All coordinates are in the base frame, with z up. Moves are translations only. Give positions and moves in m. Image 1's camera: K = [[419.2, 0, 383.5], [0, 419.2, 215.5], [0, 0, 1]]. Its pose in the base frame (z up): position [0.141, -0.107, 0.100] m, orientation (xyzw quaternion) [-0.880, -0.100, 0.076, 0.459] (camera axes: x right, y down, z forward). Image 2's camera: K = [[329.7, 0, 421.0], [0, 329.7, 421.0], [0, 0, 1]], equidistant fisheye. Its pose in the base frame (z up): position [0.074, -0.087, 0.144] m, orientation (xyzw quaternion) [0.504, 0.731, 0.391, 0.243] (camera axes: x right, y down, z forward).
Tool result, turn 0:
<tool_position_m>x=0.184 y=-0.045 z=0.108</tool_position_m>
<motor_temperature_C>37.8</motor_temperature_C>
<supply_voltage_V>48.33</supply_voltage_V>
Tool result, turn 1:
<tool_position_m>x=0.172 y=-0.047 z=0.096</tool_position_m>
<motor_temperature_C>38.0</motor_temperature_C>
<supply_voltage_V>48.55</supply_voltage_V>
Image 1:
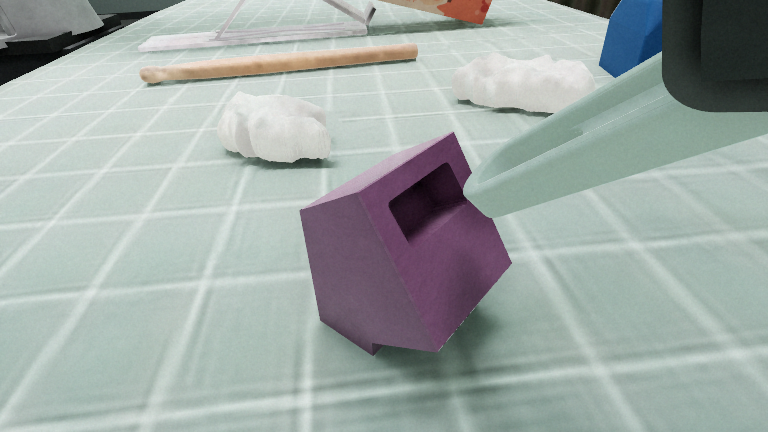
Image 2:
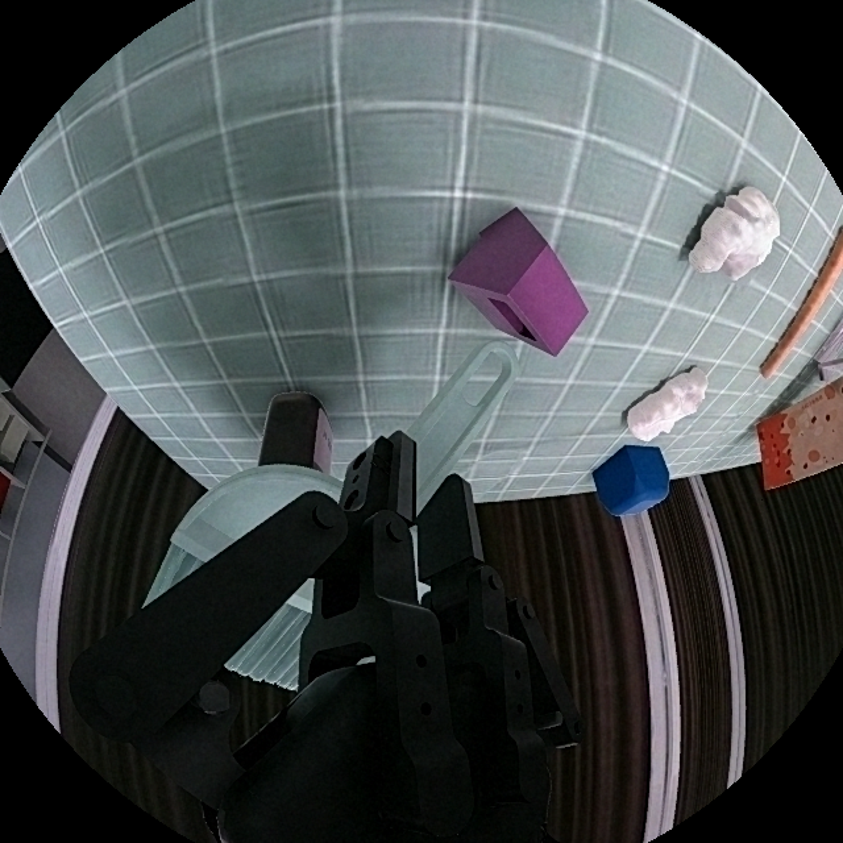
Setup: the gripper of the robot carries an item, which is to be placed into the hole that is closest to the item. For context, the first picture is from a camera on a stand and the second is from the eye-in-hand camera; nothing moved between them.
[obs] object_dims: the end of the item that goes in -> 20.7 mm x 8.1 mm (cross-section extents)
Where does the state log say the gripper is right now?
x=0.172 y=-0.047 z=0.096
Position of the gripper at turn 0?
x=0.184 y=-0.045 z=0.108
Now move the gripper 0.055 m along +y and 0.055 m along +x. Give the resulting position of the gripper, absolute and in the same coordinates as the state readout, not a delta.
x=0.227 y=0.008 z=0.096
